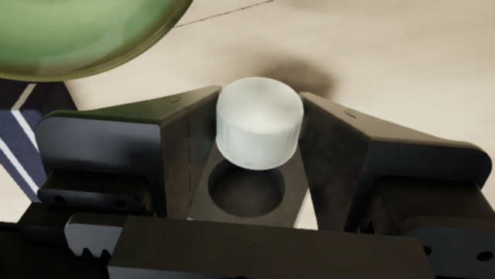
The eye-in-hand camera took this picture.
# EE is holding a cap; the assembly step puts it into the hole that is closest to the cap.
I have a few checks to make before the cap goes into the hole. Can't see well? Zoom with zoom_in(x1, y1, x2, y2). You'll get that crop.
zoom_in(130, 89, 320, 279)
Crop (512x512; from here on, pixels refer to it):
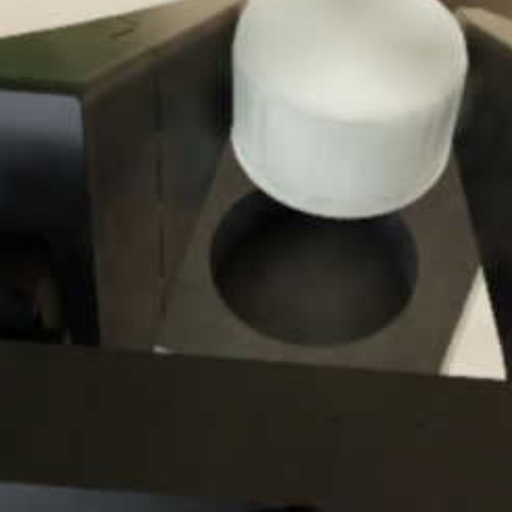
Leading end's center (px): (340, 133)
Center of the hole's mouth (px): (314, 256)
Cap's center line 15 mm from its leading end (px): (348, 60)
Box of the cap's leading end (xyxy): [232, 59, 449, 219]
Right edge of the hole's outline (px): (418, 266)
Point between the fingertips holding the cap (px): (360, 22)
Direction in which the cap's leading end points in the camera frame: [-0.06, 0.68, 0.74]
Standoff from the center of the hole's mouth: 33 mm
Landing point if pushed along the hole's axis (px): (327, 266)
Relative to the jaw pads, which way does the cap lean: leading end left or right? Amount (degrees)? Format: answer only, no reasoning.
0 deg
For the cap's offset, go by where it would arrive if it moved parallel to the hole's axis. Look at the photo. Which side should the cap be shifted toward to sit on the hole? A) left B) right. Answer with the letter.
A
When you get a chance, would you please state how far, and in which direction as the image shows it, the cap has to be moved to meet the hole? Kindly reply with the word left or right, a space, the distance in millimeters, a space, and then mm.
left 2 mm
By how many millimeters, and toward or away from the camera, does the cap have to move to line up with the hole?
2 mm away from the camera.
